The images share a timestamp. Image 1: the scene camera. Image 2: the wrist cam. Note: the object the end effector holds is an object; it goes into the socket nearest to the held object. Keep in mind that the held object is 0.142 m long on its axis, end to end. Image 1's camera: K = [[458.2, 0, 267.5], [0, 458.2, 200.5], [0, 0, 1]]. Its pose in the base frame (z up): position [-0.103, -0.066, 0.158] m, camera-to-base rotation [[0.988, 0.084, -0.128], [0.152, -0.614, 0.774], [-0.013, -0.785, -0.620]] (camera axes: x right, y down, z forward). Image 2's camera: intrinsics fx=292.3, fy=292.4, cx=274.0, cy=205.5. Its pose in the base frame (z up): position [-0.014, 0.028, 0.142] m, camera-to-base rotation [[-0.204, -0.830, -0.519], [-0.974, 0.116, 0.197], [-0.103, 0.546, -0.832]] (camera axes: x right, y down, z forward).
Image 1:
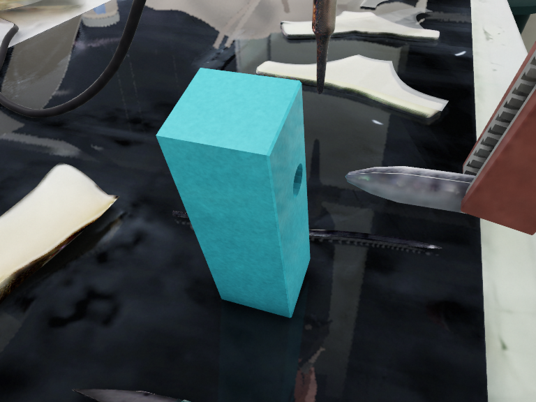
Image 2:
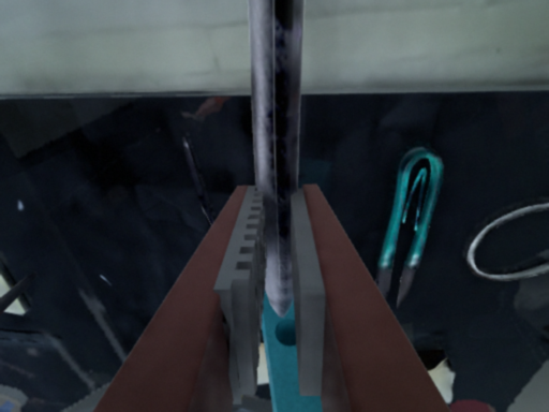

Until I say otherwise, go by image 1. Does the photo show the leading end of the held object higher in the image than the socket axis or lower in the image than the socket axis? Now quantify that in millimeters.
4 mm higher
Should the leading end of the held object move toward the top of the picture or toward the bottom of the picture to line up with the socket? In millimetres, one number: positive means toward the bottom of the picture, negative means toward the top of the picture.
4
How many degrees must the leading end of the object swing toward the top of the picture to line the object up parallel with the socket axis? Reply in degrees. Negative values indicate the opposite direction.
1
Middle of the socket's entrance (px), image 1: [297, 180]
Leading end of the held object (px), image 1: [345, 176]
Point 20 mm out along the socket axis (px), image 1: [362, 192]
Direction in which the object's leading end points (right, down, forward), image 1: [-0.95, -0.17, 0.27]
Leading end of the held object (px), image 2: [282, 315]
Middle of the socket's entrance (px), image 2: [288, 331]
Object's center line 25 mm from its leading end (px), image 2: [280, 263]
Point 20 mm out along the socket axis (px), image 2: [288, 296]
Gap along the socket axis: 14 mm
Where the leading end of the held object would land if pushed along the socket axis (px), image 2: [282, 339]
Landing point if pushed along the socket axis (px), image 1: [300, 168]
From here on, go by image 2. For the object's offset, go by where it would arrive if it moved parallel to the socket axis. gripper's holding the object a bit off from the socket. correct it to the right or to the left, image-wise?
to the right
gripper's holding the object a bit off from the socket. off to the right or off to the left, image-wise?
to the left
